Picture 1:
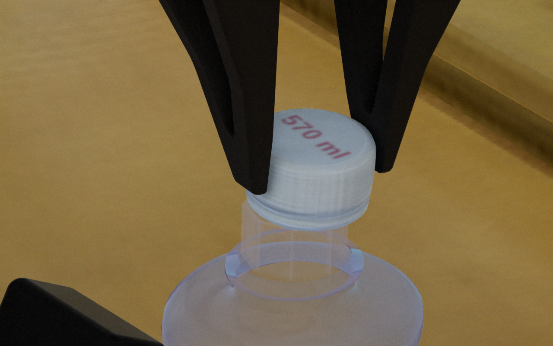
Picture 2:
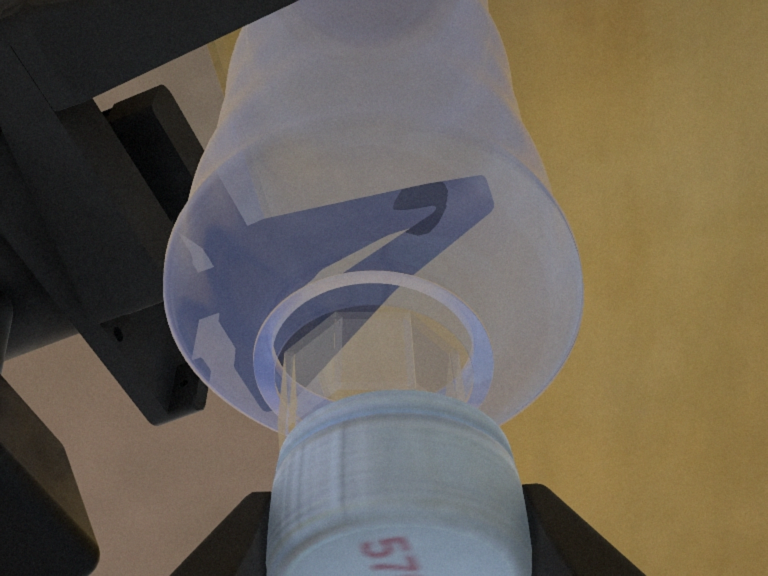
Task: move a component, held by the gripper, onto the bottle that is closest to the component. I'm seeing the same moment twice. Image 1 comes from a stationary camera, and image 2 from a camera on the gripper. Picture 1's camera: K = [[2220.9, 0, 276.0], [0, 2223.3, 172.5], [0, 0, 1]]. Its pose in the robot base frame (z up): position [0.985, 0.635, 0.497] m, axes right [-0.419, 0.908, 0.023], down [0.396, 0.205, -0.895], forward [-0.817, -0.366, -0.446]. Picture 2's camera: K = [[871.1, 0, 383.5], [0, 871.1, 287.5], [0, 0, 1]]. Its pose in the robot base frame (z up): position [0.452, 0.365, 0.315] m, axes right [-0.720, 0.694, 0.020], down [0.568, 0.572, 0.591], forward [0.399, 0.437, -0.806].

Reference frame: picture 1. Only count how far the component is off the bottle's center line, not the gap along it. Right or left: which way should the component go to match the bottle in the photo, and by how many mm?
Left, 3.0 mm
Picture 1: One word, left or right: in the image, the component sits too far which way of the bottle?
right
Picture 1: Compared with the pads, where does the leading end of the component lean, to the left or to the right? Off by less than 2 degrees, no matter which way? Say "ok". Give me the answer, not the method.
ok
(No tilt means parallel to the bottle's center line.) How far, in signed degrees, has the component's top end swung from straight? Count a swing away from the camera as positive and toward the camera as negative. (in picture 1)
-5°
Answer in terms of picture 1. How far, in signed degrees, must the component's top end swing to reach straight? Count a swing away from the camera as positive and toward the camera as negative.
+5°
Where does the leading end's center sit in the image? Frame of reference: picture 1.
(307, 198)
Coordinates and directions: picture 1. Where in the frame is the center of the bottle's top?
(295, 205)
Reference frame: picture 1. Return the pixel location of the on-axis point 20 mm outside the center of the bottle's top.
(297, 136)
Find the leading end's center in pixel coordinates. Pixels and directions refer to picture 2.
(394, 464)
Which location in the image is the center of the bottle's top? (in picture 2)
(373, 451)
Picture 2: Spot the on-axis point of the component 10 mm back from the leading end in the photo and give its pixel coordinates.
(397, 528)
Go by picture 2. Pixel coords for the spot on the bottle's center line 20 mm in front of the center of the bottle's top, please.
(375, 575)
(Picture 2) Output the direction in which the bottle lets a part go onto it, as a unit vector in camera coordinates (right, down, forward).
[-0.02, -0.59, 0.81]
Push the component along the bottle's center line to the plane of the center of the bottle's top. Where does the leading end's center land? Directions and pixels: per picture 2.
(394, 454)
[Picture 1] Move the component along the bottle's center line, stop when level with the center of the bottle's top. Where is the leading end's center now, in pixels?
(307, 205)
